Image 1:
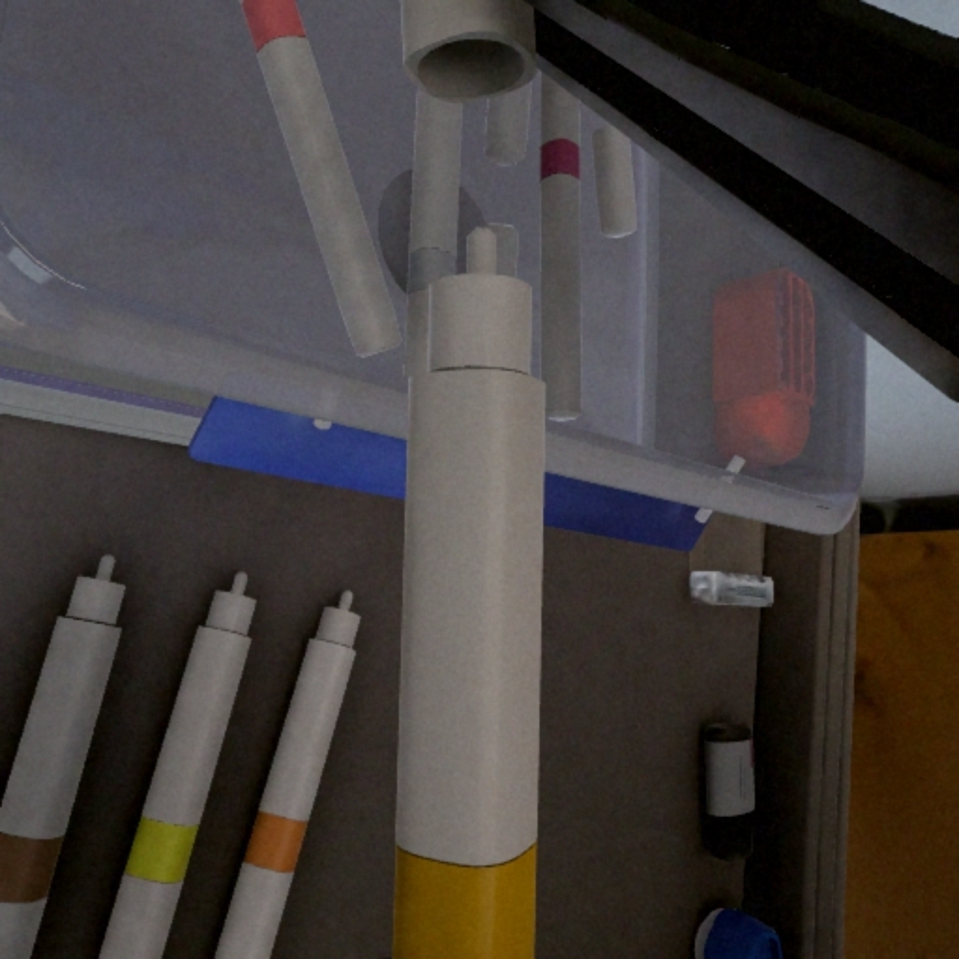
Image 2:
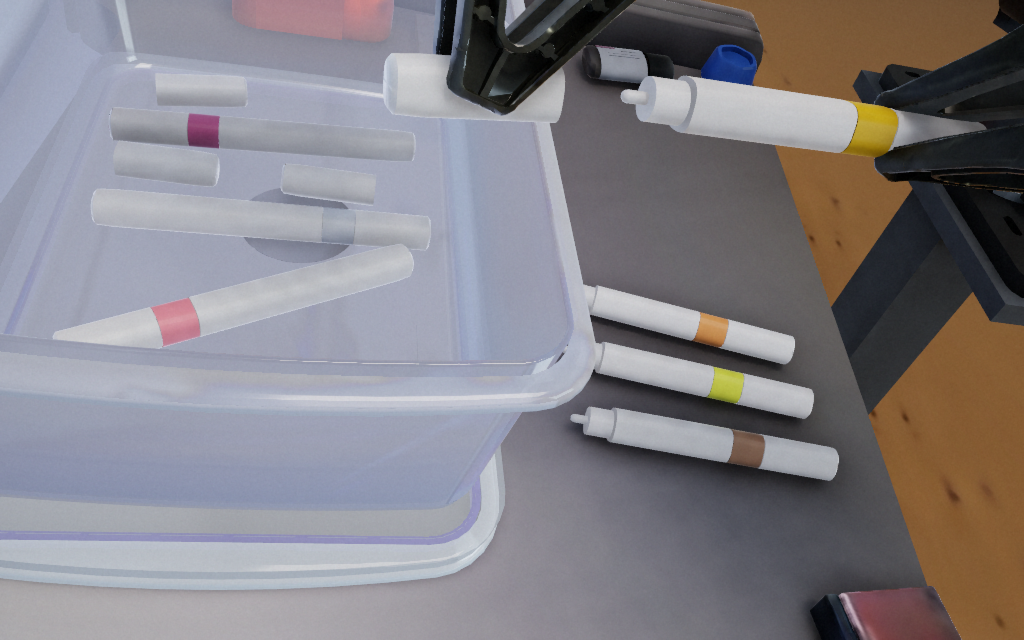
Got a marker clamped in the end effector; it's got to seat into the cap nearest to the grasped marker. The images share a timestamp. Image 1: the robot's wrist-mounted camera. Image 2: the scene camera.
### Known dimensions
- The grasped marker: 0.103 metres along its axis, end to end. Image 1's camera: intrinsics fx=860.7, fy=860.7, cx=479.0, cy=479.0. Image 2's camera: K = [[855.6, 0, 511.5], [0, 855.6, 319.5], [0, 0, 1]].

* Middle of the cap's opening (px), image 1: (471, 69)
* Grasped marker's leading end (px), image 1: (482, 227)
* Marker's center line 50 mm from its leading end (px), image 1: (469, 731)
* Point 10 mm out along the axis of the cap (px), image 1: (476, 165)
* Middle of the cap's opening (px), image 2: (553, 92)
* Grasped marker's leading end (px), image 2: (621, 95)
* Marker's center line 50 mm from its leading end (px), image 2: (804, 121)
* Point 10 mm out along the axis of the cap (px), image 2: (594, 94)
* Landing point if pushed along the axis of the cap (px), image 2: (553, 91)
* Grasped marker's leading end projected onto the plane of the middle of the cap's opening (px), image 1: (473, 68)
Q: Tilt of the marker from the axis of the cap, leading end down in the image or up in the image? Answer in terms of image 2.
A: Up
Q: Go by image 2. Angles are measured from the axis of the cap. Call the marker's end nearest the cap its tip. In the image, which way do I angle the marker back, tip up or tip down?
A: Tip down
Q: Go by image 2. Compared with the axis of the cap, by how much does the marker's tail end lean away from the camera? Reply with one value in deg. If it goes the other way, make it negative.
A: -1
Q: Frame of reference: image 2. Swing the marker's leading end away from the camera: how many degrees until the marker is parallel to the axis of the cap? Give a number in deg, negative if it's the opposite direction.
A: -1
